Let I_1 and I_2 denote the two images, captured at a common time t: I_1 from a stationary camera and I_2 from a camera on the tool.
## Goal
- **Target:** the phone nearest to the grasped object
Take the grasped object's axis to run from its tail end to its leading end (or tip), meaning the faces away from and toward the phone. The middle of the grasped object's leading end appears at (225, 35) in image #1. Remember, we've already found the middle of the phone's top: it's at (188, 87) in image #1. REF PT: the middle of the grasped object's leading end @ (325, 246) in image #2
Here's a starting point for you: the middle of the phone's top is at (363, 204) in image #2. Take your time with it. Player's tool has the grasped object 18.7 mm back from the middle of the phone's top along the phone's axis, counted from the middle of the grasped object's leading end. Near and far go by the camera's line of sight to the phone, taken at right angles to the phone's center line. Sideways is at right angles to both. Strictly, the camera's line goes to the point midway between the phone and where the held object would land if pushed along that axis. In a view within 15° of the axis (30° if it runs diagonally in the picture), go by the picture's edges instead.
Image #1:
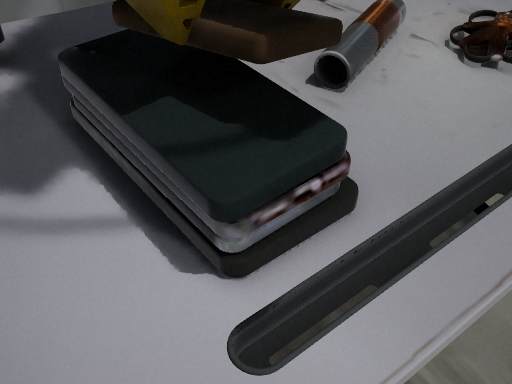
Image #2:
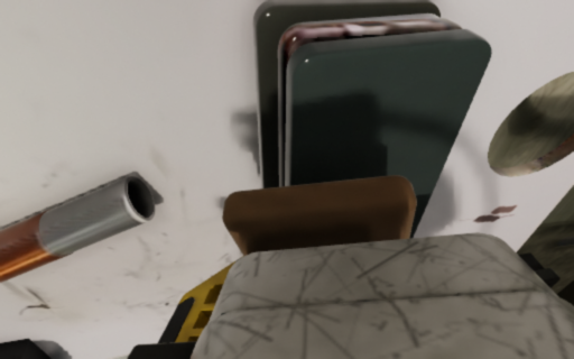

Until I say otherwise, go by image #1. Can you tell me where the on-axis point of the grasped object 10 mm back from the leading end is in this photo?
(225, 13)
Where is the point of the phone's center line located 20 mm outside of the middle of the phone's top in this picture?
(184, 49)
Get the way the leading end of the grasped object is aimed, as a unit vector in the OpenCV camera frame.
[-0.06, 0.88, 0.48]
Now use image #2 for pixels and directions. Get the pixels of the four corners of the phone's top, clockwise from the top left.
(293, 52), (502, 39), (397, 277), (286, 297)
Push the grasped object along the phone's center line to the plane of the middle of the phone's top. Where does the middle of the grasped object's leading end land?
(314, 214)
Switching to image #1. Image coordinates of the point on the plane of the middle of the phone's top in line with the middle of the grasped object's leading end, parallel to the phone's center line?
(226, 70)
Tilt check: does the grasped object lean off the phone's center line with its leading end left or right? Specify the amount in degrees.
4° left
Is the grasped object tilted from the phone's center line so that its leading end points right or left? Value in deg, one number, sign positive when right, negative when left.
-4
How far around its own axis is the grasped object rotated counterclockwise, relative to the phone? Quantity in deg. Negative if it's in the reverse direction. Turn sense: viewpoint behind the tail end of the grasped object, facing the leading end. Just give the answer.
12
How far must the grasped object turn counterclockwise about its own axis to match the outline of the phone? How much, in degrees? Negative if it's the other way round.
-12
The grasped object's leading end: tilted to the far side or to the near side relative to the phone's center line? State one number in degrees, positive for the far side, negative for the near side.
-13
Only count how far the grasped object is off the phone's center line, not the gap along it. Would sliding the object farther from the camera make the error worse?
Yes
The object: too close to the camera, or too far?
Too far
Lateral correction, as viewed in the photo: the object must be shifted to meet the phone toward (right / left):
Left
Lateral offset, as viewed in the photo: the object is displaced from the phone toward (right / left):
Right
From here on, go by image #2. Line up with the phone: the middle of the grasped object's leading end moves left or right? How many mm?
23.3 mm right
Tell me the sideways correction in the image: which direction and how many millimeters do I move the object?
Right, 23.3 mm
